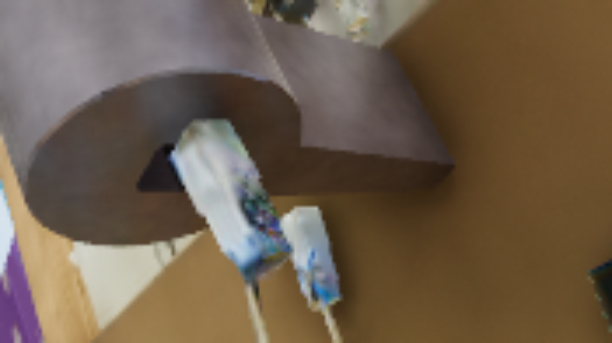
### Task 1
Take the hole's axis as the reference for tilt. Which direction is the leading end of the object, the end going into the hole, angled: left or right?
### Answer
left
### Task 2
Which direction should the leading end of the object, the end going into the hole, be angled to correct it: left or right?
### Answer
right
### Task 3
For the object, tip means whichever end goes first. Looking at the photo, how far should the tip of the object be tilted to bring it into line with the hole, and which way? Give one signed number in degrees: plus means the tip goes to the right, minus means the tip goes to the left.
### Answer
5.5°
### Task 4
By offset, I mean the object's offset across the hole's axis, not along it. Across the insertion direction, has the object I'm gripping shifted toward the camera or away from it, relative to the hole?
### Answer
It has shifted toward the camera.
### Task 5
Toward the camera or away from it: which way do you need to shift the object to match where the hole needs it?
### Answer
Away
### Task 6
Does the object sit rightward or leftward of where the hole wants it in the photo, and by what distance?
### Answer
Rightward, 6 mm
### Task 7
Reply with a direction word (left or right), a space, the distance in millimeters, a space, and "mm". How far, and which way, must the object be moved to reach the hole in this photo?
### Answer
left 6 mm
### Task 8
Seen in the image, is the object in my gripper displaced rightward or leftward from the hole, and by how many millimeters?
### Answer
Rightward, 6 mm
